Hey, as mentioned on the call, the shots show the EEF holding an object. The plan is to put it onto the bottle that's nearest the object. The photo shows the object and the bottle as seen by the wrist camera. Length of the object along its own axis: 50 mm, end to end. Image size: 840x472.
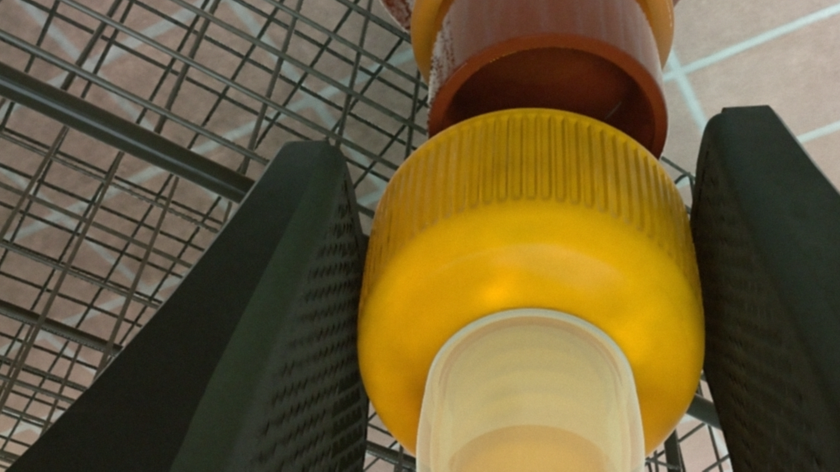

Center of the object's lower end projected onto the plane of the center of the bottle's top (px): (528, 208)
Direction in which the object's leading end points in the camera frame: [0.02, -0.45, 0.89]
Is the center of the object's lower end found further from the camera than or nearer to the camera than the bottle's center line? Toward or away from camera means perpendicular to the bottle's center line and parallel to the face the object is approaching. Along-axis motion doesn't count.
Further
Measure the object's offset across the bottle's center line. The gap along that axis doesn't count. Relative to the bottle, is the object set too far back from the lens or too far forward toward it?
Too far back from the lens, 9.7 mm.
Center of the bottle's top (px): (548, 136)
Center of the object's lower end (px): (530, 252)
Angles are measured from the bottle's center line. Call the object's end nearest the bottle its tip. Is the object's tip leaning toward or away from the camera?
It's leaning away from the camera.
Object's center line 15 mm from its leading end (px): (532, 342)
